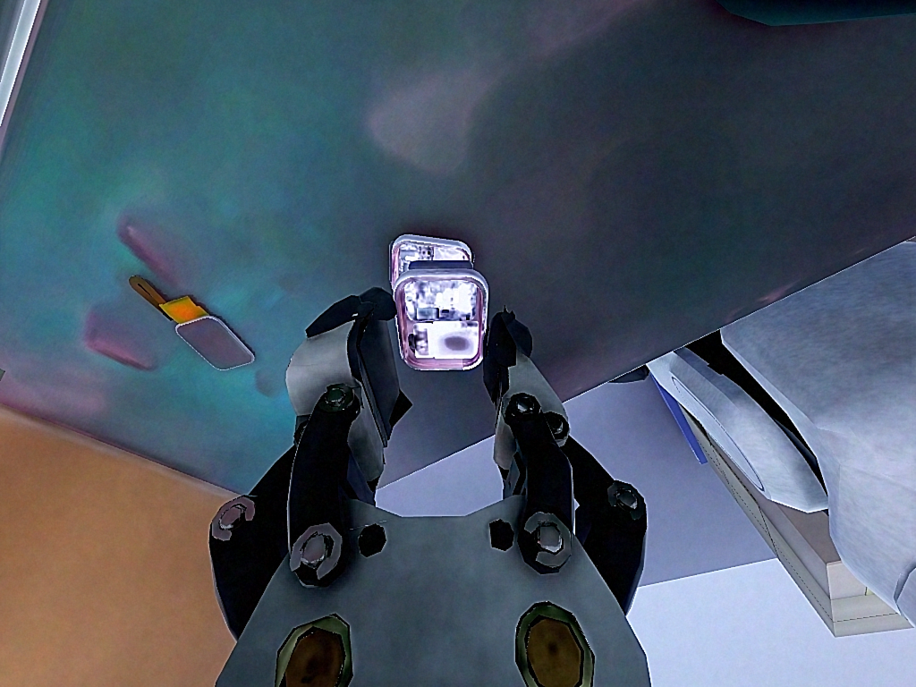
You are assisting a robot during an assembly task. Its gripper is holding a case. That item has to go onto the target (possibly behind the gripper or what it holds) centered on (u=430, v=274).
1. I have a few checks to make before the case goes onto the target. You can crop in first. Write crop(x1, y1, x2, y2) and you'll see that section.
crop(330, 160, 560, 390)
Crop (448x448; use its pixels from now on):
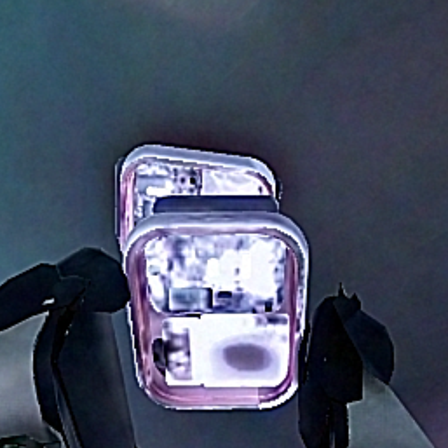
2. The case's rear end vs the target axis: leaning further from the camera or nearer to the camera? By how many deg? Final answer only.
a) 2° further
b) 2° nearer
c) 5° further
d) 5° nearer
d
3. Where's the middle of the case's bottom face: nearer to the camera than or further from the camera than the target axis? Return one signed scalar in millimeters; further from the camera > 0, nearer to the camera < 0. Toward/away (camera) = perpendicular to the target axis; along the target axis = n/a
-4.4
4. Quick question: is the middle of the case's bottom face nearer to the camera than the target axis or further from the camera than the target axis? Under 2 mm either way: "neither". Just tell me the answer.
nearer
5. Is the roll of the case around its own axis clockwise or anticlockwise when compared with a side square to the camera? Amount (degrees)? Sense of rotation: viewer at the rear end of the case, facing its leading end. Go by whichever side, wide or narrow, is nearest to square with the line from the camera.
5° anticlockwise
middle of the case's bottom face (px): (219, 299)
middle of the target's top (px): (195, 223)
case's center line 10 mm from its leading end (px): (217, 321)
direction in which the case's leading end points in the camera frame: [-0.02, -0.54, 0.84]
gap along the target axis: 48.1 mm
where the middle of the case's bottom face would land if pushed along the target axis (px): (222, 212)
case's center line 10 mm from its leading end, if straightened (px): (218, 324)
